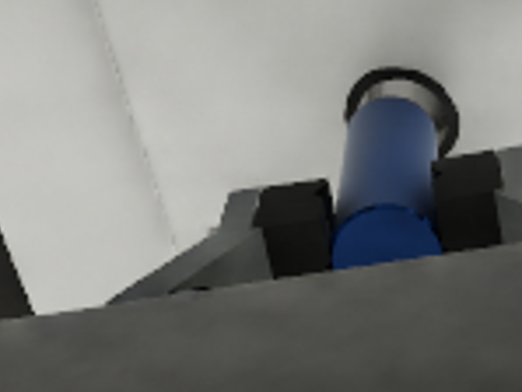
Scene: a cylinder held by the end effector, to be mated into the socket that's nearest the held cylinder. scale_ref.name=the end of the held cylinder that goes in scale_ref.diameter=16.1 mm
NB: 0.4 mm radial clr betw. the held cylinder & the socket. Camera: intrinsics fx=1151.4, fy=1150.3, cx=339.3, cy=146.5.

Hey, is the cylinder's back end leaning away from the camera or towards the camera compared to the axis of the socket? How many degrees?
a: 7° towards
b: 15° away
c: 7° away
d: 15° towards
d
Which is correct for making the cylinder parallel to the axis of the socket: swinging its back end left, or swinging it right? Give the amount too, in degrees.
7° left
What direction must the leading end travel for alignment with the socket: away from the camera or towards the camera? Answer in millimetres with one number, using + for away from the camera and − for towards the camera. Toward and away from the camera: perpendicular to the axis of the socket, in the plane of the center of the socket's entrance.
2.2
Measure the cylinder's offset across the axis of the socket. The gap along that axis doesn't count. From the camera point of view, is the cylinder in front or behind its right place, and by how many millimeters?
In front, 2.2 mm
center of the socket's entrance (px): (401, 120)
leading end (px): (391, 138)
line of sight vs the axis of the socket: 31°
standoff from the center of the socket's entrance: 10.6 mm
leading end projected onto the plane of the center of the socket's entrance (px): (403, 110)
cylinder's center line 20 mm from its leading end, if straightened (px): (365, 198)
